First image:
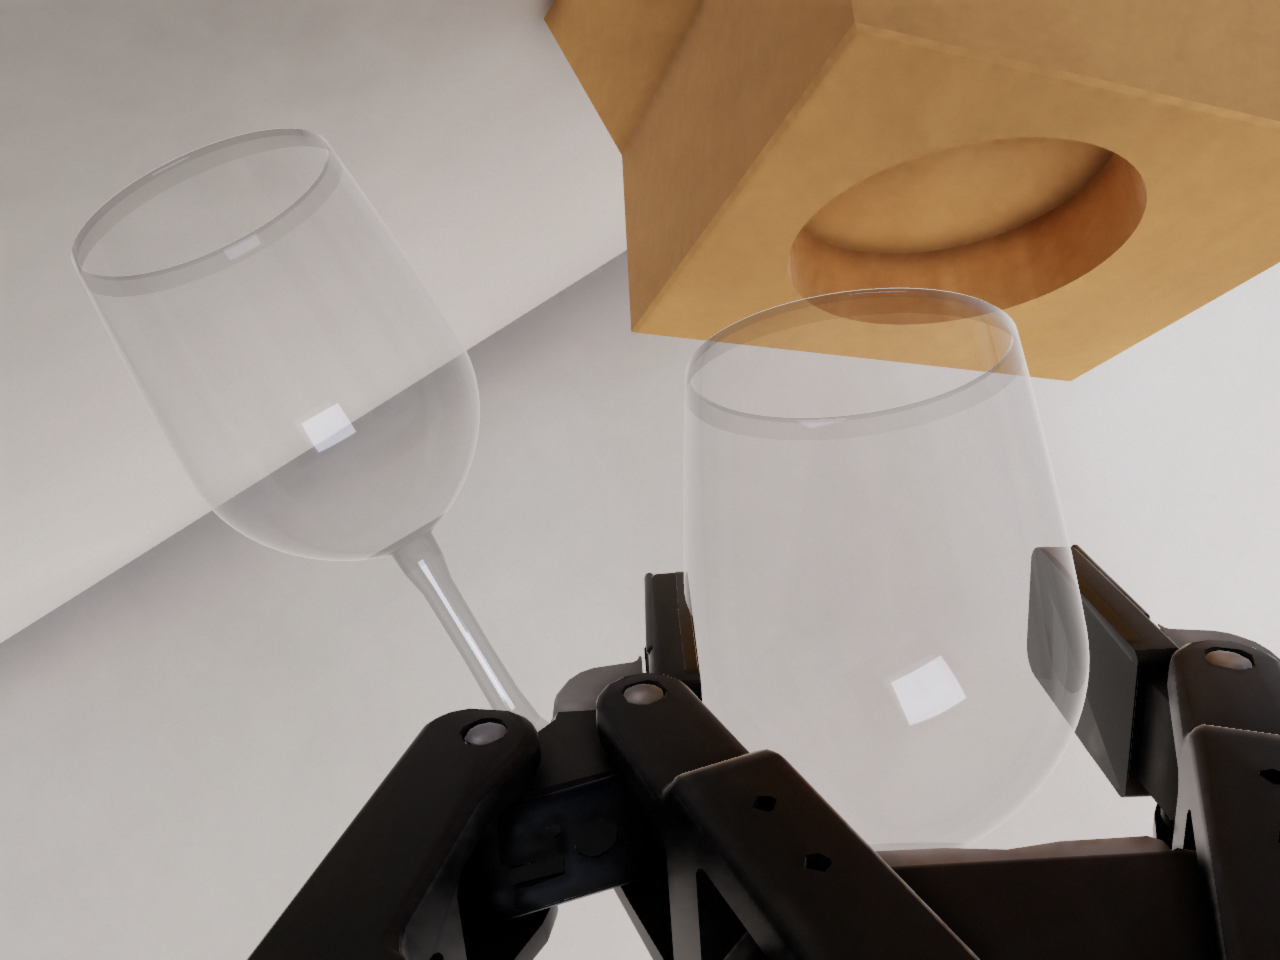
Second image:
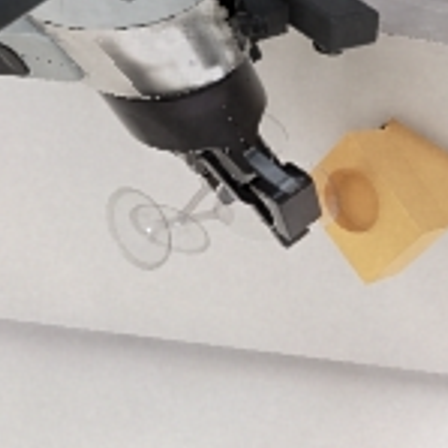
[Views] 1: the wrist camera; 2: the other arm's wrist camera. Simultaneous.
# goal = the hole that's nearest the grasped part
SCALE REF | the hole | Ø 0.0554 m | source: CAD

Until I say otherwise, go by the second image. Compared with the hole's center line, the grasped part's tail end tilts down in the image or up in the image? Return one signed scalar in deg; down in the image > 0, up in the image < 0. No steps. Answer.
1
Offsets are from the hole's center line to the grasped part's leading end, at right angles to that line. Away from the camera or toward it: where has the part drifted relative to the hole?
Away from it
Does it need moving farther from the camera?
No.
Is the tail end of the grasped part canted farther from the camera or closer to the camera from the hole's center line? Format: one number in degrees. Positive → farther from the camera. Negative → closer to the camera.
1
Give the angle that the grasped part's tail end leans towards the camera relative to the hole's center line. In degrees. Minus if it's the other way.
-1
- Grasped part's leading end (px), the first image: [846, 361]
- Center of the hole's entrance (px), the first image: [959, 245]
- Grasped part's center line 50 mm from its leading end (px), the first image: [882, 677]
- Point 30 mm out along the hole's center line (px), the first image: [988, 417]
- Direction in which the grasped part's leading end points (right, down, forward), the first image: [-0.05, -0.96, 0.29]
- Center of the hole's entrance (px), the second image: [351, 200]
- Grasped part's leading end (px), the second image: [314, 194]
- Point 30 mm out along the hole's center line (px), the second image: [321, 206]
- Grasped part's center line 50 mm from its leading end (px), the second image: [255, 205]
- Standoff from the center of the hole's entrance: 17.6 mm
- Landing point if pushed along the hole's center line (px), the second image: [332, 191]
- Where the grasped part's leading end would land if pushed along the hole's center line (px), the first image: [834, 265]
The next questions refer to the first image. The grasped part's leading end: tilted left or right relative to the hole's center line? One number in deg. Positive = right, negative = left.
1
